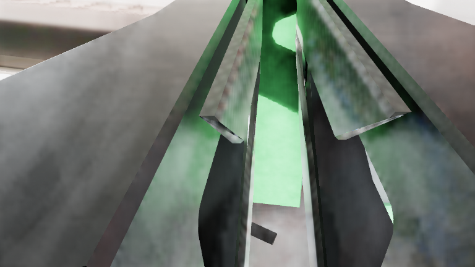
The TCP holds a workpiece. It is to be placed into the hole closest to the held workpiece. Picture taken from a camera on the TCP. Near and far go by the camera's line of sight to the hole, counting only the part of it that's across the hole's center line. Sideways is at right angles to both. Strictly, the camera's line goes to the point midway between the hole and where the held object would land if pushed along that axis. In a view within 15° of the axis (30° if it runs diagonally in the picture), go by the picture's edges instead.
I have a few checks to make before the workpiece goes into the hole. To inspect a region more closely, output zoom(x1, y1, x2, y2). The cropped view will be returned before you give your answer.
zoom(150, 7, 410, 267)
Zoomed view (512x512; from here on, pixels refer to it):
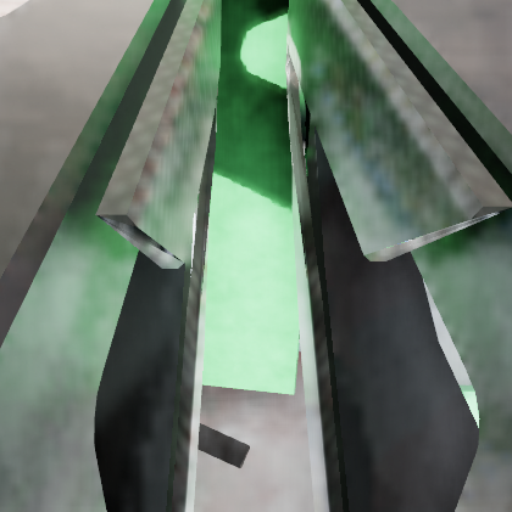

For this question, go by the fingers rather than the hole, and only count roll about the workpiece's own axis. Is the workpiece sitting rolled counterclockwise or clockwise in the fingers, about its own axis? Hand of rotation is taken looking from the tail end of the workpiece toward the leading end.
clockwise

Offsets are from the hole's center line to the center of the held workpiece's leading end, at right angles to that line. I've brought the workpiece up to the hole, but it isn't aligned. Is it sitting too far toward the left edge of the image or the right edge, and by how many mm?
The right edge, 2.7 mm

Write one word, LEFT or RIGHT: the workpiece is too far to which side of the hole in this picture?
RIGHT

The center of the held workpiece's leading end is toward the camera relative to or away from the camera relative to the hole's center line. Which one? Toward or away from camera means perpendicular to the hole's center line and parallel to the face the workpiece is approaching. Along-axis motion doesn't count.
away

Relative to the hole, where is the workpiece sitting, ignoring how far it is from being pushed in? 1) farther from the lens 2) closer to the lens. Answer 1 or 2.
1

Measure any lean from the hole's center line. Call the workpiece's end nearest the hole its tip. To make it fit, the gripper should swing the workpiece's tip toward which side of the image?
Left

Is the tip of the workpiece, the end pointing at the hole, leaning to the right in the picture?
Yes

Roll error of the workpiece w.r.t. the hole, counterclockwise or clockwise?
counterclockwise

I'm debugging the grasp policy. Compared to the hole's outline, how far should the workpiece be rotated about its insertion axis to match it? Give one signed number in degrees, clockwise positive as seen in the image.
13°
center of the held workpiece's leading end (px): [248, 380]
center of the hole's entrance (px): [201, 437]
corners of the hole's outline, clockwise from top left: [164, 406], [250, 446], [241, 469], [152, 428]
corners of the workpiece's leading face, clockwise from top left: [203, 366], [296, 375], [294, 395], [200, 386]
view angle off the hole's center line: 34°
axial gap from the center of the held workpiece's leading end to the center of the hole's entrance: 9.6 mm
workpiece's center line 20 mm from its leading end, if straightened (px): [295, 268]
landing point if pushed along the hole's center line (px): [230, 425]
